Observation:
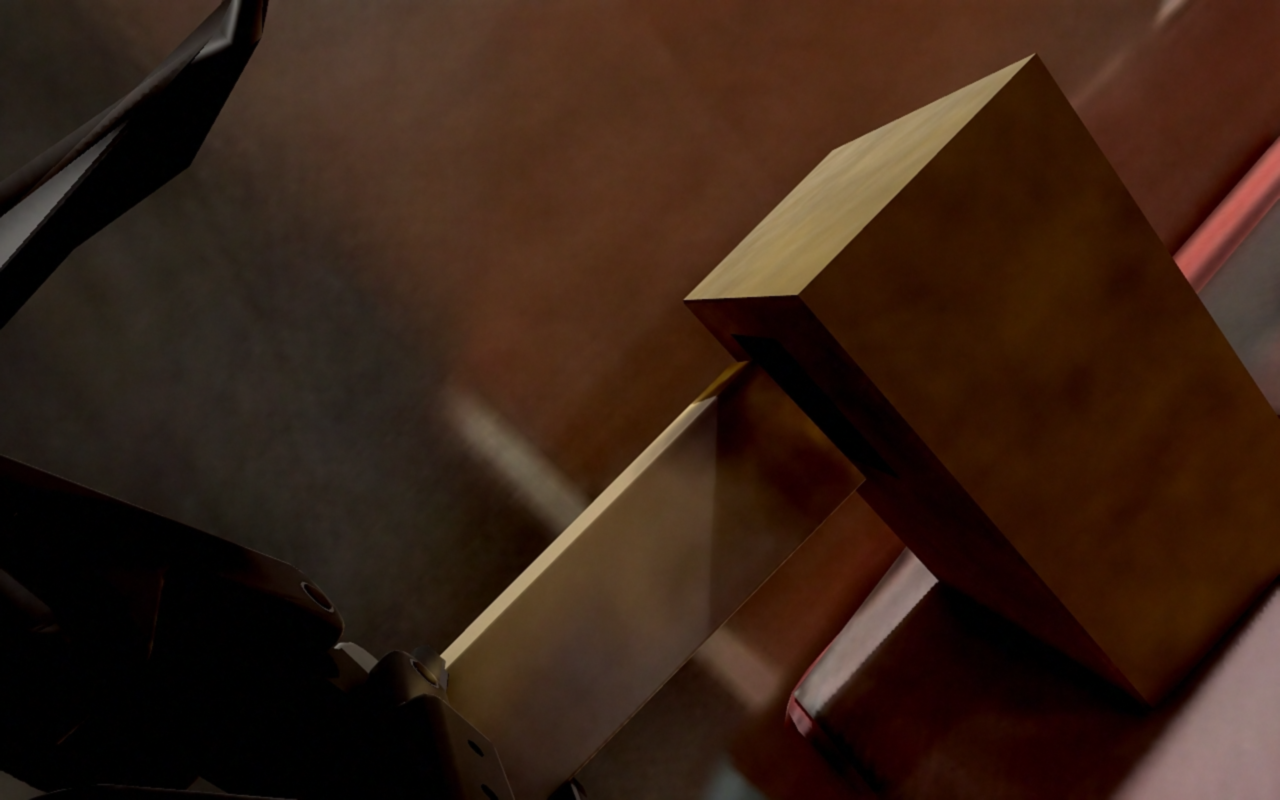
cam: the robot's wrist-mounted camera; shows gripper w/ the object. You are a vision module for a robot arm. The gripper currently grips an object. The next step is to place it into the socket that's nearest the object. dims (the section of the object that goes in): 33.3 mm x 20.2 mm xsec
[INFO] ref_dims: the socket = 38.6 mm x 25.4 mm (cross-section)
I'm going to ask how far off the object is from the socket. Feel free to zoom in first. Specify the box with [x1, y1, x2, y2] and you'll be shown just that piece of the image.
[370, 120, 1030, 780]
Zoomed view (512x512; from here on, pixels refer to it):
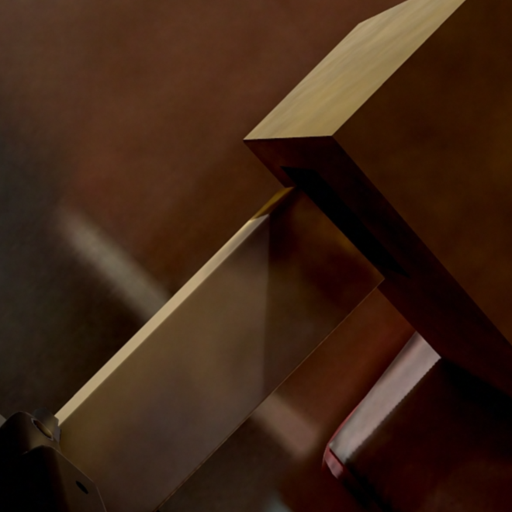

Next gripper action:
Roll the object 10° clockwise, as seen from its rear end. Shift the object 4 mm toward the viewer. Then push it straight in.

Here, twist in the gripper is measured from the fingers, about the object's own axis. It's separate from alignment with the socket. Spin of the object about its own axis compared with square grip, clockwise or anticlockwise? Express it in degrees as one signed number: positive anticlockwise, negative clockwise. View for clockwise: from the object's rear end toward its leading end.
0

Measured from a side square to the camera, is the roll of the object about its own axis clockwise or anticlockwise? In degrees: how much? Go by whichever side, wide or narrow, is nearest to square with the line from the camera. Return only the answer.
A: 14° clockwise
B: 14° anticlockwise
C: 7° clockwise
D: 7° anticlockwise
A
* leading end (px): [330, 230]
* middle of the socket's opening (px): [342, 219]
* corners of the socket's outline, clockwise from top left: [279, 165], [315, 169], [412, 279], [363, 258]
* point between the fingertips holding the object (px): [76, 491]
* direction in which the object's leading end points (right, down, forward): [0.71, -0.70, 0.04]
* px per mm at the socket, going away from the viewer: 0.8
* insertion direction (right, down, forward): [0.70, -0.71, 0.05]
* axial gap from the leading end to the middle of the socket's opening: 3 mm
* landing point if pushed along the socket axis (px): [339, 221]
